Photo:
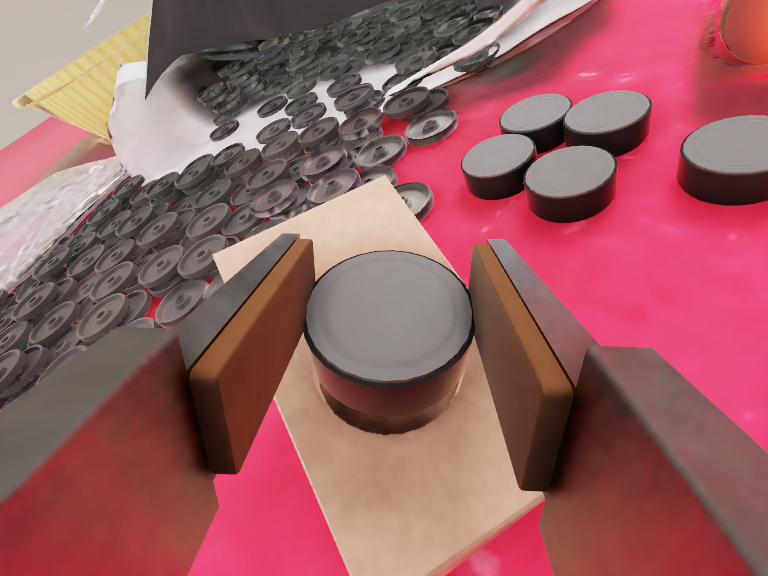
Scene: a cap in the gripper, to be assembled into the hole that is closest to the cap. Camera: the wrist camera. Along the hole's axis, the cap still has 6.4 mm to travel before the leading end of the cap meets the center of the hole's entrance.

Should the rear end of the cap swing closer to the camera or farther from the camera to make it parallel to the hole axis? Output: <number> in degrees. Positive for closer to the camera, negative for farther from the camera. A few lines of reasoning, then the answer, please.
Leading end at (389, 346)
10 mm back along its center line: (388, 319)
If it were straight, that would be at (388, 331)
The difference has a component of 13.1 px farther from the camera
At about 4.61 px/mm, that's 13.1 / 4.61 = 2.8 mm
Its rear end leans asin(2.8 / 10) = 16° that way, so its leading end points closer to the camera
Final answer: 16
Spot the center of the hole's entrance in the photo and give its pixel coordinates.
(387, 352)
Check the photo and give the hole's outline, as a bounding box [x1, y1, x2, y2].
[311, 284, 465, 433]
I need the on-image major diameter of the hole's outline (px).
154
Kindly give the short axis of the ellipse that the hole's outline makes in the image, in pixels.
150
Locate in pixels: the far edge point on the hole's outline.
(382, 283)
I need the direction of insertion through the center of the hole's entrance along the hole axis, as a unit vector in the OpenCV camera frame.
[0.03, 0.43, 0.90]
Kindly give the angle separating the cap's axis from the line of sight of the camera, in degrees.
34
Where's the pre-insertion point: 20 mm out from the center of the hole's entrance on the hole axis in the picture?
(385, 323)
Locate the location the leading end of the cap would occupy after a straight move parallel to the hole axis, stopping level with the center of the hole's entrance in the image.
(389, 354)
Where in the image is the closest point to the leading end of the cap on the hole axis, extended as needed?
(387, 344)
